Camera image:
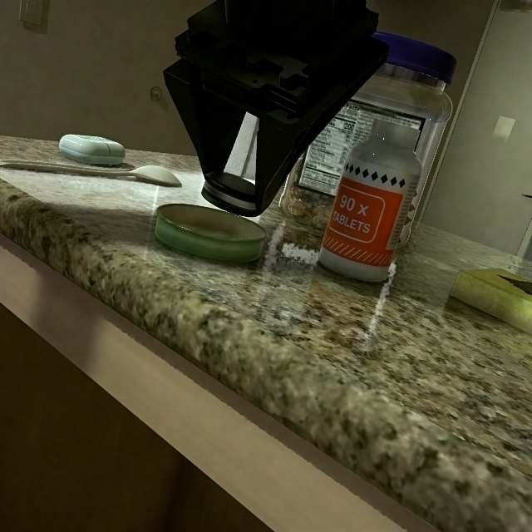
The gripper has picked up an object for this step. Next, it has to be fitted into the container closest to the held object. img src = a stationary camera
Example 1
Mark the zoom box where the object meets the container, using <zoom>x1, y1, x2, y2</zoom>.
<zoom>170, 110, 400, 340</zoom>
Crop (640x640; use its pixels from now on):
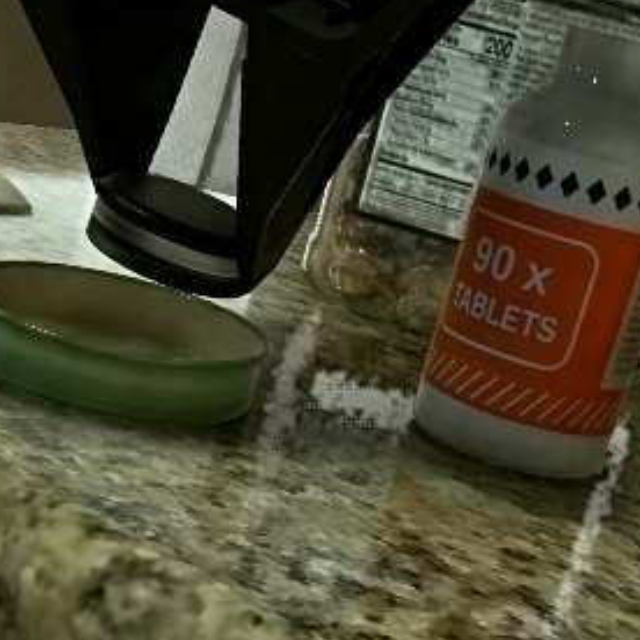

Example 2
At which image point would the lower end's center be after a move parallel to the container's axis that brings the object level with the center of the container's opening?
(155, 311)

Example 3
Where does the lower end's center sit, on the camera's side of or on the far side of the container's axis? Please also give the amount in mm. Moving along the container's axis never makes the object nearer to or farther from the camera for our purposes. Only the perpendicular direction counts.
Can't tell exactly from this view: probably between 2.0 mm to the camera's side and 8.0 mm to the far side. I'd look again from closer, or from another side.

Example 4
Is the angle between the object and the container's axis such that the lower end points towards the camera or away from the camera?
away

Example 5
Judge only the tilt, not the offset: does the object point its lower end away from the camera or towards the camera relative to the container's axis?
away

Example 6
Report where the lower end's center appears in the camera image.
(167, 260)

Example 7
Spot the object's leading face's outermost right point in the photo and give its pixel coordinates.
(247, 290)

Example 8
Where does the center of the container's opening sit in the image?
(120, 307)

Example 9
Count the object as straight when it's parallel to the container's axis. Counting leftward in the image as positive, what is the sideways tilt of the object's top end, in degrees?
-7°

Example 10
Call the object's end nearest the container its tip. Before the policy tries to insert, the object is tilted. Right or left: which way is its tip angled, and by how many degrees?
Left, 7 degrees

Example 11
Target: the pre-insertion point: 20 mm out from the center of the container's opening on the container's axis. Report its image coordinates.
(138, 224)

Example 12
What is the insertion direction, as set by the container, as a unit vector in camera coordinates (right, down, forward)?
[-0.24, 0.92, 0.29]
